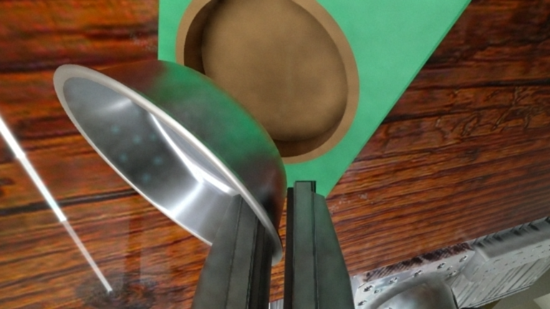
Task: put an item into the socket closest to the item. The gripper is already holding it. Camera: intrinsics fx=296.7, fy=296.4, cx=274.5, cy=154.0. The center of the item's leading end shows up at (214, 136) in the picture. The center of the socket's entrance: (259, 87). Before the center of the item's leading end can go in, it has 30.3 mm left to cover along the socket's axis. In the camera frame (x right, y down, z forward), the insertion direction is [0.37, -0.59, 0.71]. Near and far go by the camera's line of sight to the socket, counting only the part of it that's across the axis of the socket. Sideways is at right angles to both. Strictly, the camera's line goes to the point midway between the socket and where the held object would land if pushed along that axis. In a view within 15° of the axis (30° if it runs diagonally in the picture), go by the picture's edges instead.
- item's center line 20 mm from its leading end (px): (170, 181)
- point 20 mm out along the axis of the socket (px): (235, 113)
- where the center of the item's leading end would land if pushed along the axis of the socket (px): (253, 94)

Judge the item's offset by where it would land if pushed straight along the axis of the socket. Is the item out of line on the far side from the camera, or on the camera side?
On the far side from the camera, 4 mm.

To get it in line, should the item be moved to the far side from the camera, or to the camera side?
To the camera side, 4 mm.

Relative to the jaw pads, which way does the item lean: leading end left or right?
right

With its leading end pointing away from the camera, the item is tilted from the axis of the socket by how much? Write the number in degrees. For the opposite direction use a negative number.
-15
